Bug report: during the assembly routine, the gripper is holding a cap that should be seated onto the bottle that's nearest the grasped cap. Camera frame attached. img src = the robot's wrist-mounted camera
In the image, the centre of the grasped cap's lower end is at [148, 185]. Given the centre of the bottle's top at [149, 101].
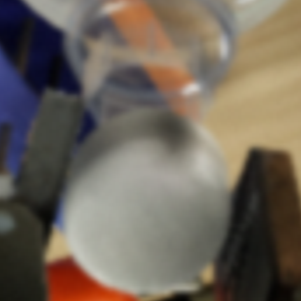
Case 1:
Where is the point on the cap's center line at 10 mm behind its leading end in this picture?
[148, 214]
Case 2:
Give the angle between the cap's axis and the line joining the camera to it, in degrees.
26.5
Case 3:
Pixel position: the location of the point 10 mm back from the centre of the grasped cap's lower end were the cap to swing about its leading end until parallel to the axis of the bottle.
[147, 236]
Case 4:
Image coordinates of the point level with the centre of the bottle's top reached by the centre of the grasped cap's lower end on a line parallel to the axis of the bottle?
[149, 135]
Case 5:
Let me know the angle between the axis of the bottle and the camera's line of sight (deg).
48.5
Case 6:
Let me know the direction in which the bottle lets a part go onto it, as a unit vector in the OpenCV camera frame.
[-0.01, -0.66, 0.75]
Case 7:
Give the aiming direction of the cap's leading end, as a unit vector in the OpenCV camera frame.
[-0.03, -0.27, 0.96]
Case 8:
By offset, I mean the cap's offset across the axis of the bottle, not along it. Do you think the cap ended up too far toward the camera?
No
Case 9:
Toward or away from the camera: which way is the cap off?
Away from the camera
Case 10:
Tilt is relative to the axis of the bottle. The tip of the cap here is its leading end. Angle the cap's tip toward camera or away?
toward
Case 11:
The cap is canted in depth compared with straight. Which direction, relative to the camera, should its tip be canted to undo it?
Toward the camera
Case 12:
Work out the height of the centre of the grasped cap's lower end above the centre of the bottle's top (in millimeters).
10
